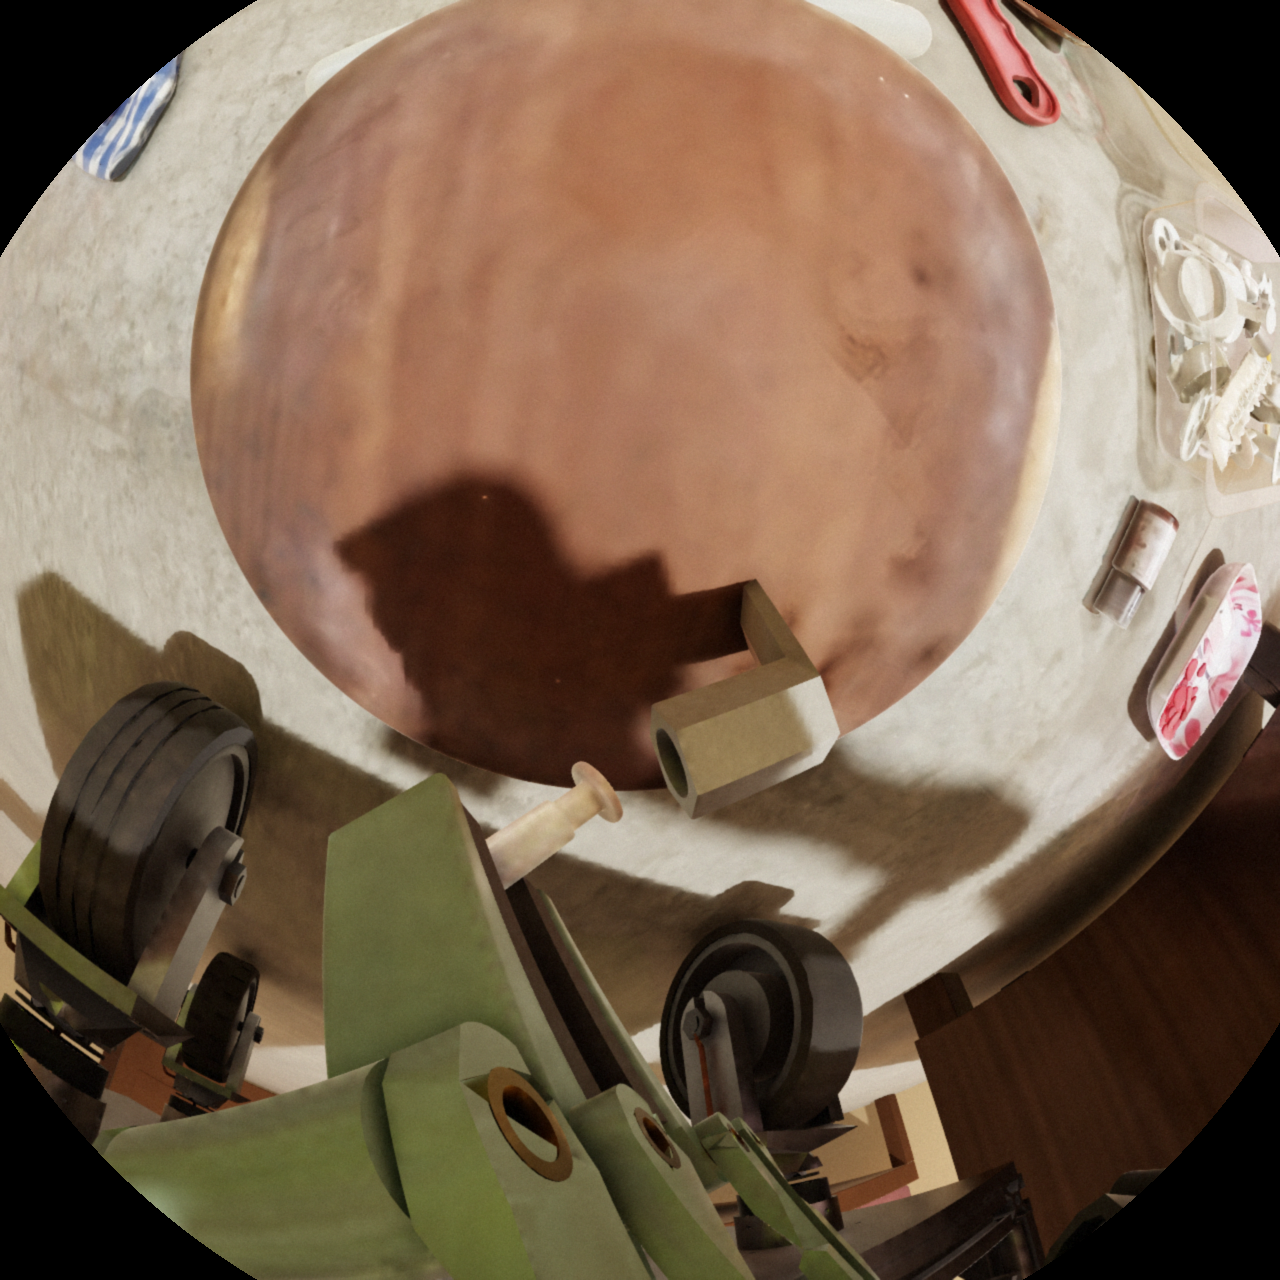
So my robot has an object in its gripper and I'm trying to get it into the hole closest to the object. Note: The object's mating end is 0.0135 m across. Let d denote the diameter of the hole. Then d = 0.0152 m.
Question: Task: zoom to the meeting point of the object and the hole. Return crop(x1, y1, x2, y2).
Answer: crop(370, 610, 720, 960)
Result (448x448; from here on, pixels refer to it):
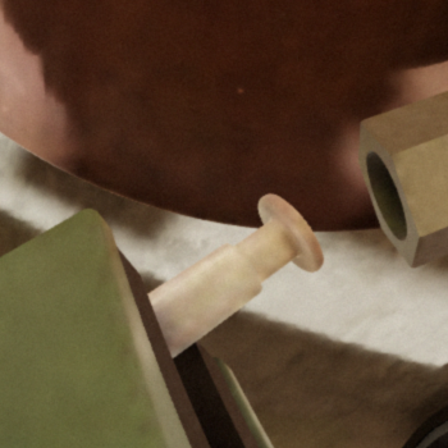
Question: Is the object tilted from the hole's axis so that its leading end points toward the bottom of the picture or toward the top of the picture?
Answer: up
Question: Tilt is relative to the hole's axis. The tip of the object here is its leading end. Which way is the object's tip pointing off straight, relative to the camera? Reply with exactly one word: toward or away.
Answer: away
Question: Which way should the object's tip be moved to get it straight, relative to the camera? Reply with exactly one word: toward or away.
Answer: toward
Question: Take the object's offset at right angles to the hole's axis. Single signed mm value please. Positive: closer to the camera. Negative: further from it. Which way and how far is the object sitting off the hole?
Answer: 2.2
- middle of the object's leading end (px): (296,229)
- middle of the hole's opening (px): (385,196)
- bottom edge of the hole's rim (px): (402,241)
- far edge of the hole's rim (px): (375,200)
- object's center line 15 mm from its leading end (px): (215,287)
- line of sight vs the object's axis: 70.6°
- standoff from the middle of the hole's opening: 15.0 mm
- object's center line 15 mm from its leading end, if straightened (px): (200,261)
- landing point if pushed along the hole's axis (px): (389,195)
